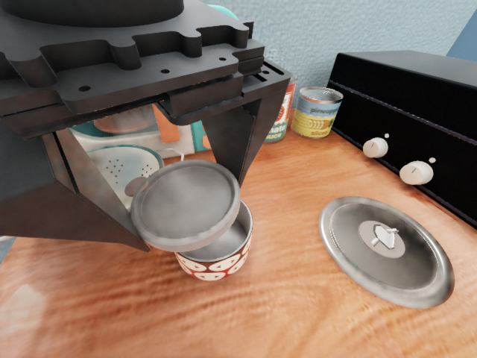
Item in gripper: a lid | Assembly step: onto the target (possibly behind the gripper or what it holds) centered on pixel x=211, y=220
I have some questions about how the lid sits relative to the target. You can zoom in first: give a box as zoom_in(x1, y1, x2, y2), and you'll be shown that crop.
zoom_in(100, 118, 340, 358)
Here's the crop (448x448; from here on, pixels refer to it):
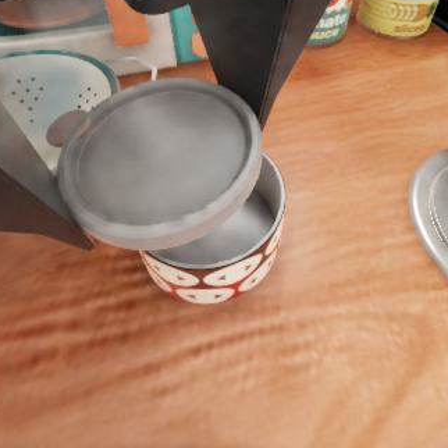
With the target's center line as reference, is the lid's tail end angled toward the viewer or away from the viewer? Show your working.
If it were straight, the lid would be seen about 42° from end-on
It's seen about 40° from end-on
Its tail end leans 42 - 40 = 2° toward the viewer, so its lower end points away from the viewer
So: Toward
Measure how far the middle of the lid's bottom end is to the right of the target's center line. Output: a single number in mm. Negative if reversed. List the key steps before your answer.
Lower end at (167, 157), target at (207, 191)
Gap along the axis ≈ 22.4 mm
Pushed straight on, it lands at (175, 194)
Its miss has a component of 31.7 px to the left
Scale that way ≈ 2.58 px/mm
Offset = 31.7 / 2.58 = 12.3 mm
So: -12.3
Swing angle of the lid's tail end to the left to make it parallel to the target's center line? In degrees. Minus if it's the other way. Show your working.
Lower end at (167, 157)
10 mm back along its center line: (160, 139)
If it were straight, that would be at (162, 137)
The difference has a component of 1.9 px to the left
At about 3.13 px/mm, that's 1.9 / 3.13 = 0.6 mm
Its tail end leans asin(0.6 / 10) = 3° that way, so its lower end points to the right
So: -3
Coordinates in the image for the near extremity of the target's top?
(224, 267)
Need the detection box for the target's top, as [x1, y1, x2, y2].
[125, 135, 285, 269]
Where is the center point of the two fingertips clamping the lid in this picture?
(172, 180)
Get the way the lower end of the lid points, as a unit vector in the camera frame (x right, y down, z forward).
[0.02, 0.70, 0.72]
